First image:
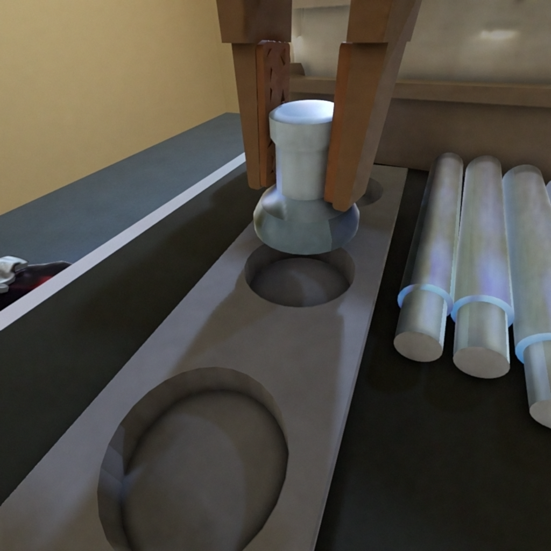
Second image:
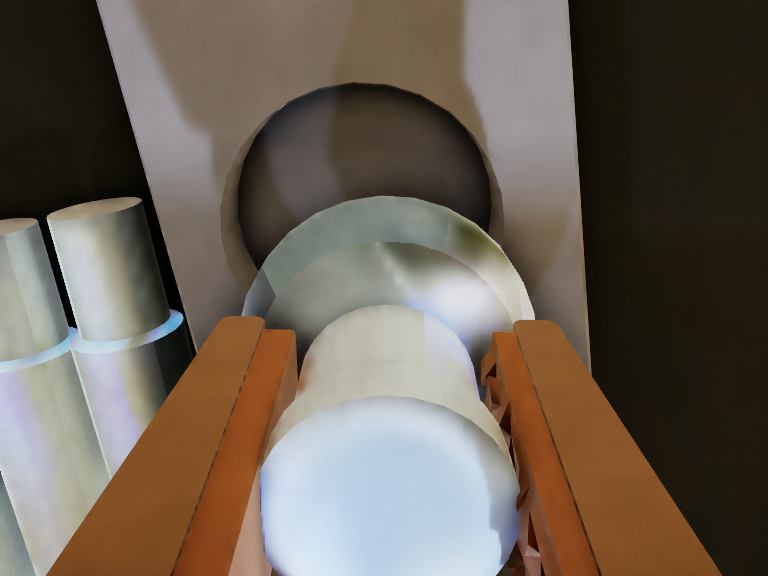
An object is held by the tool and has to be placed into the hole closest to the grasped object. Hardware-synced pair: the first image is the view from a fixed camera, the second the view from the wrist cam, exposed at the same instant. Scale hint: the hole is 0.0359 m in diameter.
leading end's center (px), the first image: [305, 222]
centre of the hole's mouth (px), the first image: [298, 266]
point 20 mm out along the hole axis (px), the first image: [298, 212]
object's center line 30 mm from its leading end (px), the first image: [306, 125]
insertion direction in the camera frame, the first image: [0.05, 0.75, 0.66]
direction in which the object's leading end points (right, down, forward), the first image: [0.06, 0.73, 0.68]
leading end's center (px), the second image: [387, 336]
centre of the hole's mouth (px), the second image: [362, 230]
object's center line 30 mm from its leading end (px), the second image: [387, 490]
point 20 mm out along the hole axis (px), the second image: [356, 283]
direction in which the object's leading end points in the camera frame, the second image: [0.01, -0.32, 0.95]
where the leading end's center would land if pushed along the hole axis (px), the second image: [387, 305]
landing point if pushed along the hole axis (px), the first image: [305, 247]
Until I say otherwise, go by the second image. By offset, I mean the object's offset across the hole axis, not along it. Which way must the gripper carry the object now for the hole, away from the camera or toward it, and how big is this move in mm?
Toward the camera, 10.1 mm.
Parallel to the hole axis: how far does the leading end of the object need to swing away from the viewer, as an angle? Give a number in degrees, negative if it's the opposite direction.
-1.1
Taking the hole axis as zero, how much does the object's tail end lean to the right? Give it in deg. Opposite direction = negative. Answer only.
-0.5
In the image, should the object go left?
Yes
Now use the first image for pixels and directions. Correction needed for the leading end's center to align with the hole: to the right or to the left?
left
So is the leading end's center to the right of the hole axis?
yes
